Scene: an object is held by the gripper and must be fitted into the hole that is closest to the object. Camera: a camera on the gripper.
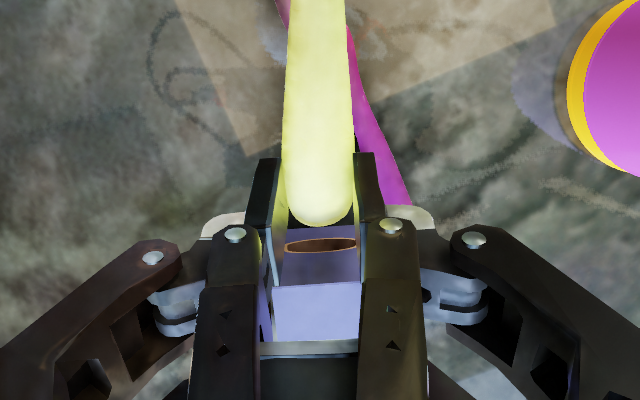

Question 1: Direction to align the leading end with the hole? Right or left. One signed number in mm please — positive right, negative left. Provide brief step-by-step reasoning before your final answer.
Leading end at (320, 225), hole at (321, 245)
Gap along the axis ≈ 10.5 mm
Pushed straight in, it lands at (321, 246)
Its miss has a component of 0.4 px left
Scale that way ≈ 2.9 px/mm
Offset = 0.4 / 2.9 = 0.1 mm
Final answer: 0.1
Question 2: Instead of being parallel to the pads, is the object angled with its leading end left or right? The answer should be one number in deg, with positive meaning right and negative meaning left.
-1
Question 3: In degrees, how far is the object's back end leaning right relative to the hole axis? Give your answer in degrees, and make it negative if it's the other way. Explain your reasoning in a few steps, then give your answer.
Leading end at (320, 225)
50 mm back along its center line: (315, 80)
If it were straight, that would be at (318, 95)
The difference has a component of 3.0 px left
At about 3.64 px/mm, that's 3.0 / 3.64 = 0.8 mm
Its back end leans asin(0.8 / 50) = 1° that way, so its leading end points right
Final answer: -1
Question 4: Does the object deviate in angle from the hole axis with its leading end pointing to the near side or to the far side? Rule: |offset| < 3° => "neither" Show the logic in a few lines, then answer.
If it were straight, the object would be seen about 44° from end-on
It's seen about 55° from end-on
Its back end leans 55 - 44 = 11° to the far side, so its leading end points to the near side
Final answer: near side
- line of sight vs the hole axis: 42°
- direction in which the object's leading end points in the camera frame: [0.03, 0.84, 0.54]
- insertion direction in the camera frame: [0.02, 0.73, 0.68]
